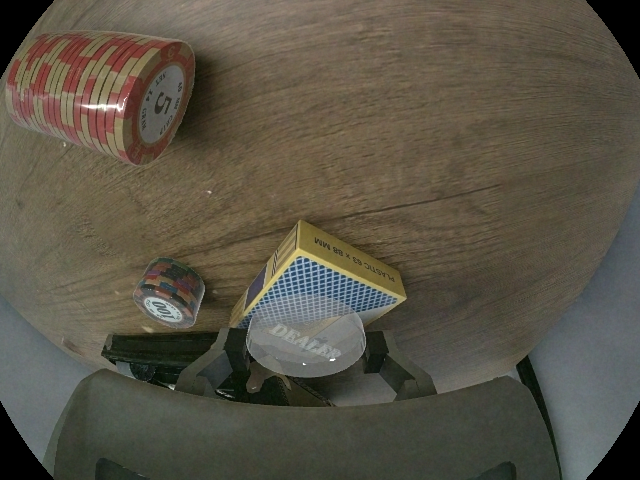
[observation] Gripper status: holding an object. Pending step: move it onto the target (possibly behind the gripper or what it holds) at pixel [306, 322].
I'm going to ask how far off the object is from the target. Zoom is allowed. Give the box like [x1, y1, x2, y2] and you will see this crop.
[130, 60, 490, 420]
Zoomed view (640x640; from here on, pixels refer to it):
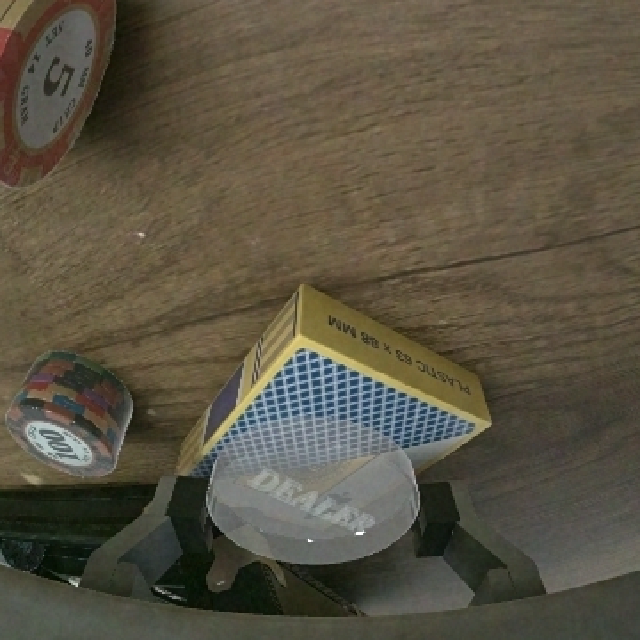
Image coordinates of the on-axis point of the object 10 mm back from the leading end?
[313, 515]
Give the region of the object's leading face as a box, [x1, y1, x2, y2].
[213, 415, 413, 539]
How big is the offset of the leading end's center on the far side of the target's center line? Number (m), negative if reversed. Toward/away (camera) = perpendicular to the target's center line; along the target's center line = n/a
-0.0008
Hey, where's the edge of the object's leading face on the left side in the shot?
[213, 484]
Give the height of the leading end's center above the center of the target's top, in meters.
0.0084 m
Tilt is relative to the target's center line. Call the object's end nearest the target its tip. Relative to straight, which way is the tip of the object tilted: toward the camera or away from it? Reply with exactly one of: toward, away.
away
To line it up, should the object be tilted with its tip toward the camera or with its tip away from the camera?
Tilt it 11° with its tip toward the camera.
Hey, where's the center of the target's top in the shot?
[314, 466]
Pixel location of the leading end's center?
[313, 488]
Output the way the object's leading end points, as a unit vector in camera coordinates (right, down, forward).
[-0.03, -0.50, 0.86]
